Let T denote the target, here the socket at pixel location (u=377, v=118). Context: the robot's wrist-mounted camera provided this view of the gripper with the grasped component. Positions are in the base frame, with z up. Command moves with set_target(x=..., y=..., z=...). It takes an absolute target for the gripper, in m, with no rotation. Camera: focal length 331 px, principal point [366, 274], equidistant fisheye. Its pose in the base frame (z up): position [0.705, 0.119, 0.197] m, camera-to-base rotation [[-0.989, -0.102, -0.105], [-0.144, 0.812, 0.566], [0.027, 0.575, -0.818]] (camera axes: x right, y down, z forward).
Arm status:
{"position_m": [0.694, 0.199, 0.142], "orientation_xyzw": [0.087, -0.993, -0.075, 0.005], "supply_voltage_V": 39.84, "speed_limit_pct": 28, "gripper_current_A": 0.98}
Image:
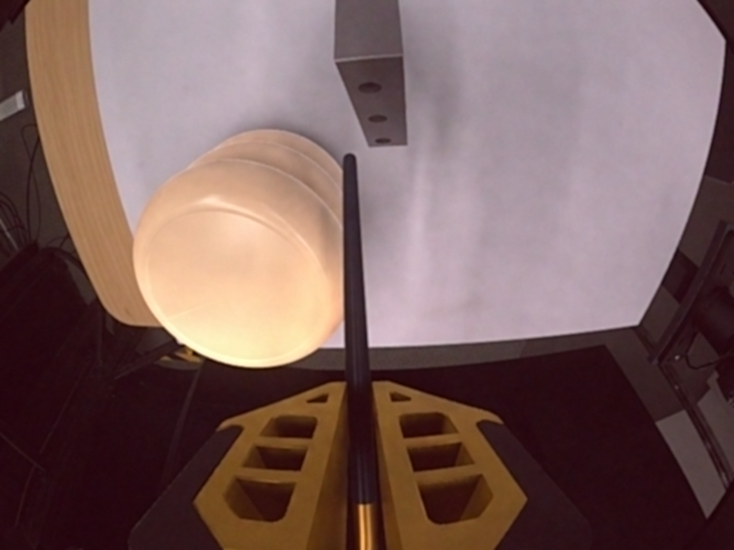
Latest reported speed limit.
28%
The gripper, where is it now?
[0.694, 0.199, 0.142]
